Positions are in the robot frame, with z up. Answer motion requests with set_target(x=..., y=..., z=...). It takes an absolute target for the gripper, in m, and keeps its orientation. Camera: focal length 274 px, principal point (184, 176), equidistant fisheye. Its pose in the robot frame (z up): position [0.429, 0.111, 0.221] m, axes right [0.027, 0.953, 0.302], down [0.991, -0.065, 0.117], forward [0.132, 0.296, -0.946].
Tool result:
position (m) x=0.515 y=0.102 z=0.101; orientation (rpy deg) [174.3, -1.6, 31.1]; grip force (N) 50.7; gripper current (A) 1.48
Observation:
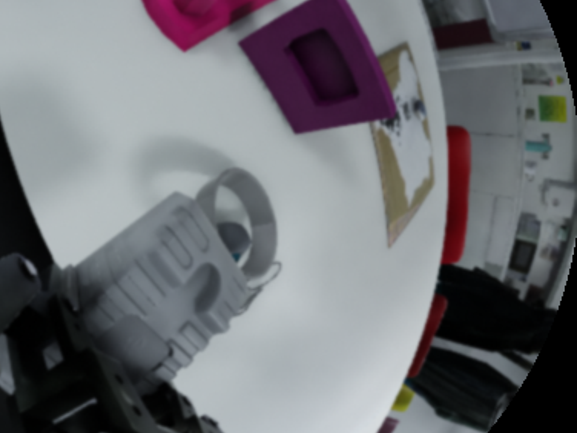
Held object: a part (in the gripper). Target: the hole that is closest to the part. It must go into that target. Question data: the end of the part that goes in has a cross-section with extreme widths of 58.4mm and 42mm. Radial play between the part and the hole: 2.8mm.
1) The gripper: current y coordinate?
0.102
